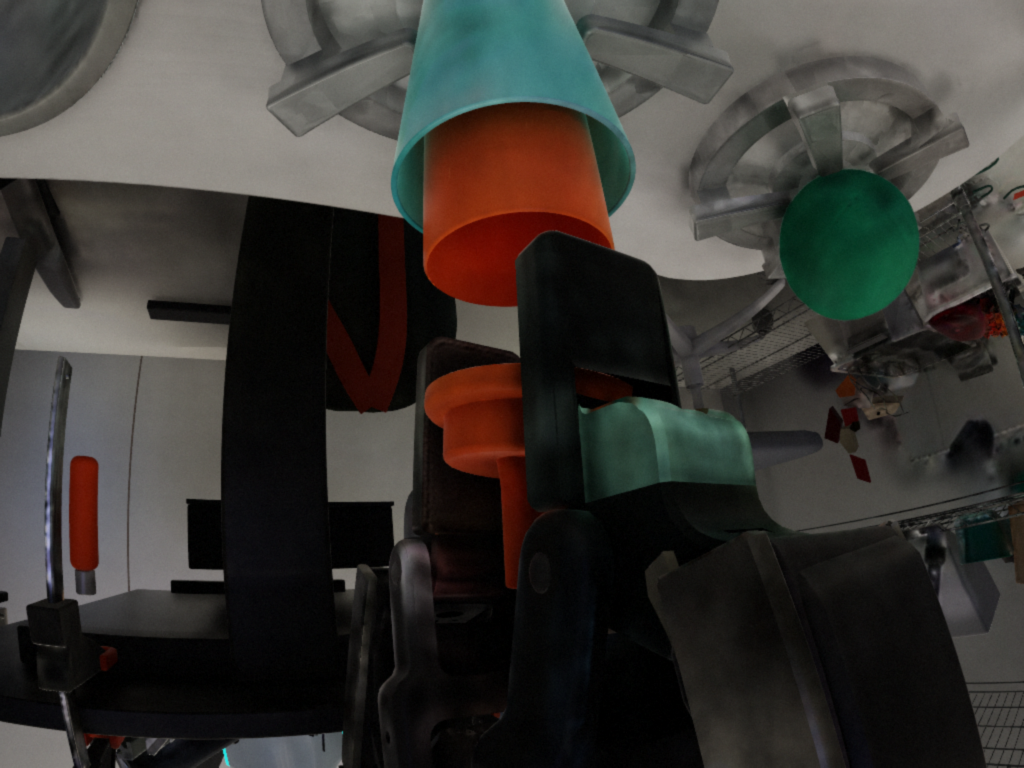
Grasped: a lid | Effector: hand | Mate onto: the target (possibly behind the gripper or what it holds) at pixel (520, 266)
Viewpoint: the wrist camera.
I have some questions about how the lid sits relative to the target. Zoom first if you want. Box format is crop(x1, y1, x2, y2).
crop(300, 40, 790, 530)
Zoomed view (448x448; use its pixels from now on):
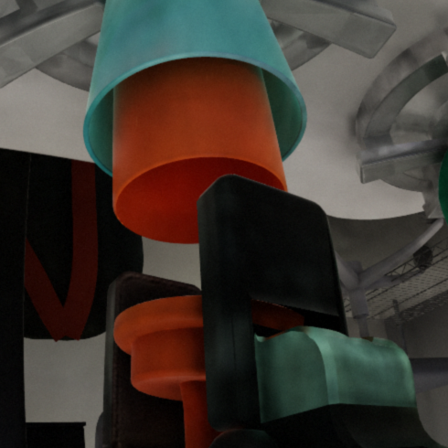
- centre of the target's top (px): (201, 206)
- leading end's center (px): (213, 331)
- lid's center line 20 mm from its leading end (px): (208, 443)
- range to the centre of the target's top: 9.7 cm
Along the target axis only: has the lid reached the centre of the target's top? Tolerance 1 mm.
no
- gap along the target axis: 2.60 cm
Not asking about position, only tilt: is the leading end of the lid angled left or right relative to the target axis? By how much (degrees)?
right, 8 degrees
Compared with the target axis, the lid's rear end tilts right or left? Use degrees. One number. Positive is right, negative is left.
-8
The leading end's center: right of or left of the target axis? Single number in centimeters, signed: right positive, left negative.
-0.03
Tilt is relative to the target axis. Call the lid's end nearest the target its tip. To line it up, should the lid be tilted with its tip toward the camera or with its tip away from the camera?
Tilt it 2° with its tip toward the camera.
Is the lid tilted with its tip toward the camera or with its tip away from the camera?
It's tilted 2° with its tip away from the camera.
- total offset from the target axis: 0.04 cm
